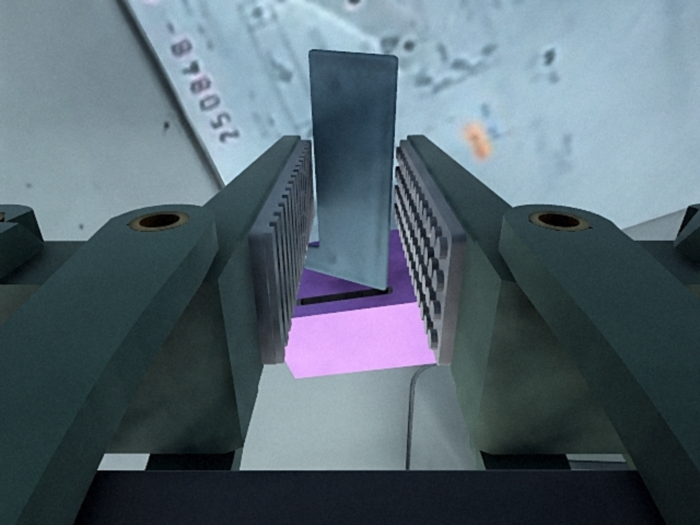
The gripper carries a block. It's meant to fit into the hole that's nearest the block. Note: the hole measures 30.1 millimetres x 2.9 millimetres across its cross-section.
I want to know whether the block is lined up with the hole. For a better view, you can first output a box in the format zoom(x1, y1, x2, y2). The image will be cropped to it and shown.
zoom(70, 0, 430, 360)
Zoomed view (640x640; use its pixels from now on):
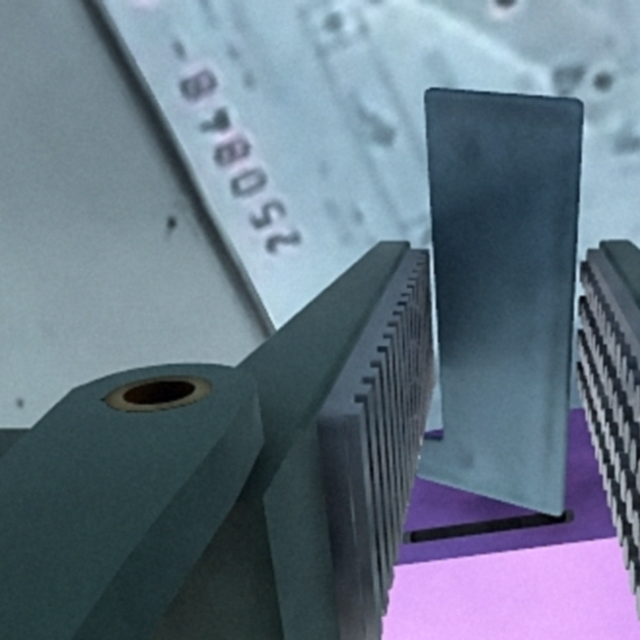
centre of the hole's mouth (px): (486, 526)
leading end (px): (486, 495)
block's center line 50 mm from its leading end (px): (495, 208)
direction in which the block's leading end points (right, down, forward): [-0.03, 0.84, 0.55]
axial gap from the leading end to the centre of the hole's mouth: 10.7 mm
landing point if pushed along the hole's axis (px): (498, 532)
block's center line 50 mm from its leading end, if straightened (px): (409, 248)
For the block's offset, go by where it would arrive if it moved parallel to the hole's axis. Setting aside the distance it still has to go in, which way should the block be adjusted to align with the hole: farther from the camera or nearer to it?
Farther
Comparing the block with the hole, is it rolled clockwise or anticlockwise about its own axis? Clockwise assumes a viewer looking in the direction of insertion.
clockwise
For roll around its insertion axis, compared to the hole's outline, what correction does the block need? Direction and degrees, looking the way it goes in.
Counterclockwise 25°
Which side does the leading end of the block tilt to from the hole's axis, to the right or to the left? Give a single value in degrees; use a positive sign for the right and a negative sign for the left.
-16
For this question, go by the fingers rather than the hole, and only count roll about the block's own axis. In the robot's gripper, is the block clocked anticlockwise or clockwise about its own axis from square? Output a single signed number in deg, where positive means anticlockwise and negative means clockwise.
-25
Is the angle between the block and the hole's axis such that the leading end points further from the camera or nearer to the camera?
nearer
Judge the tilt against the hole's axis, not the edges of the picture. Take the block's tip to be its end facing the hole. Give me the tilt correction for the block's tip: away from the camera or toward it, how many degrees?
Away from the camera, 10°
